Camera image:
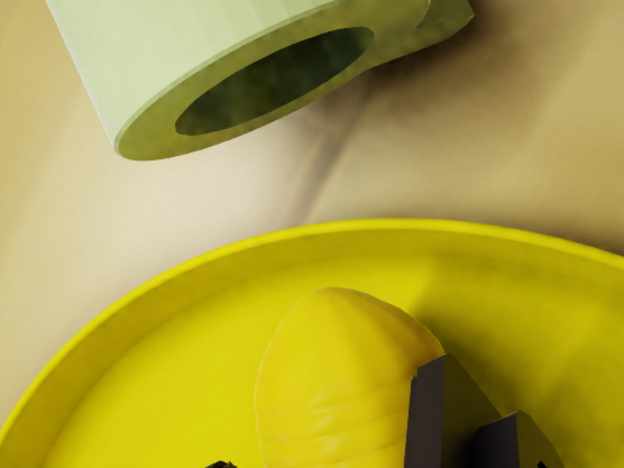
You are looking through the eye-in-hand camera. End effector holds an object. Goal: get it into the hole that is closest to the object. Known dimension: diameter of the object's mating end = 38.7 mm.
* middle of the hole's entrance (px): (275, 84)
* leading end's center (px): (318, 290)
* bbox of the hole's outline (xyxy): [175, 26, 373, 135]
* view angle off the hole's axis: 77°
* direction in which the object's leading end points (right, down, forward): [-0.32, -0.95, 0.08]
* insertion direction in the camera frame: [-0.43, -0.90, 0.11]
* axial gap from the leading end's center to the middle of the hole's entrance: 36.4 mm
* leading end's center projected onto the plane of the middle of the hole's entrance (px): (234, 114)
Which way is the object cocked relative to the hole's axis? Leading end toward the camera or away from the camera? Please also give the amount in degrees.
toward, 2°
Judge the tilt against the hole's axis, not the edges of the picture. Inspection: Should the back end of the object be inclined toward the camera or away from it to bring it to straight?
The back end should be inclined 2° toward the camera.
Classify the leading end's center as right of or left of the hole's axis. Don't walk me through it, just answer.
left
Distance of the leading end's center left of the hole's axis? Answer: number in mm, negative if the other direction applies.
9.1
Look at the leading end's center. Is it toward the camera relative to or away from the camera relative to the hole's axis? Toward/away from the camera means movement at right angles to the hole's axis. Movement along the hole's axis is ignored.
away
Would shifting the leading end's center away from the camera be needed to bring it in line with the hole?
no
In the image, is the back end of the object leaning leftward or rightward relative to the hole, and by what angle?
Leftward, 7°
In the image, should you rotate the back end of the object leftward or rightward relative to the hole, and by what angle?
Rightward, 7°
